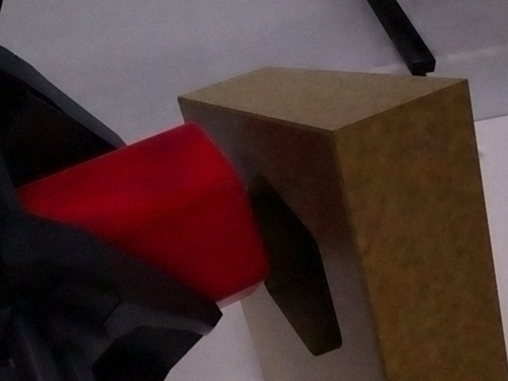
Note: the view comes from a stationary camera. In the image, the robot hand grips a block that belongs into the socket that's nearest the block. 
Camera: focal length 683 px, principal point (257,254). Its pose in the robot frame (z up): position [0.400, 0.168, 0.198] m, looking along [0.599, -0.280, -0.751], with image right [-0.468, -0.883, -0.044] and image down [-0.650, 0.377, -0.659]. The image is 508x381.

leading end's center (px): (228,208)
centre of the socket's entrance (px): (287,268)
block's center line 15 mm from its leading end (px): (168,233)
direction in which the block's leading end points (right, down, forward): [0.88, -0.40, 0.26]
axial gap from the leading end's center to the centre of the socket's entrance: 7 mm
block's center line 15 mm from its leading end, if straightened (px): (168,232)
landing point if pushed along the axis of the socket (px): (253,198)

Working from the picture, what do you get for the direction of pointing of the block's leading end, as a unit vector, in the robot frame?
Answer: [0.00, -1.00, 0.03]

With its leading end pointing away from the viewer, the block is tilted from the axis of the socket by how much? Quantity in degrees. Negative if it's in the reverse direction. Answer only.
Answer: -1

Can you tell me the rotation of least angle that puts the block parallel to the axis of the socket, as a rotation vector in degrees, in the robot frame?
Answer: [2, 0, 0]

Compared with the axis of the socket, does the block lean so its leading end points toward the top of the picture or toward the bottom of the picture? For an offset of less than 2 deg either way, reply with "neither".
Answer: neither

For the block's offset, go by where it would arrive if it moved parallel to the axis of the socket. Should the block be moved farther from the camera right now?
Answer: No

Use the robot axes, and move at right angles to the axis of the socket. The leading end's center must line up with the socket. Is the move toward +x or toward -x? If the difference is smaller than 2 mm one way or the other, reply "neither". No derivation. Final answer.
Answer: -x

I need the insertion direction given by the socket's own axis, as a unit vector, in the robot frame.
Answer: [0.00, -1.00, 0.00]

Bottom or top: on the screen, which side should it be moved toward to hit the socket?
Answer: bottom

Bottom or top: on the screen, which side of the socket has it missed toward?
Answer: top
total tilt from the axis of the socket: 2 deg
